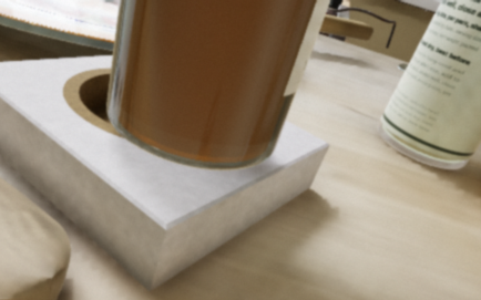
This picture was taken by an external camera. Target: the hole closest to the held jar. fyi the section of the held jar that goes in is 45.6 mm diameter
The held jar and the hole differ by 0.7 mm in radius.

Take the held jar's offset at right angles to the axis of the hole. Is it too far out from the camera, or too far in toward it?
Too far in toward the camera, 21 mm.
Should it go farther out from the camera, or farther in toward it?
Farther out from the camera, 21 mm.
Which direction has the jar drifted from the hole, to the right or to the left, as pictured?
It has drifted to the right.
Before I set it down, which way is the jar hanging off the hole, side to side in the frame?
Right
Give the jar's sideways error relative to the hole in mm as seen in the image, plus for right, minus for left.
+11 mm
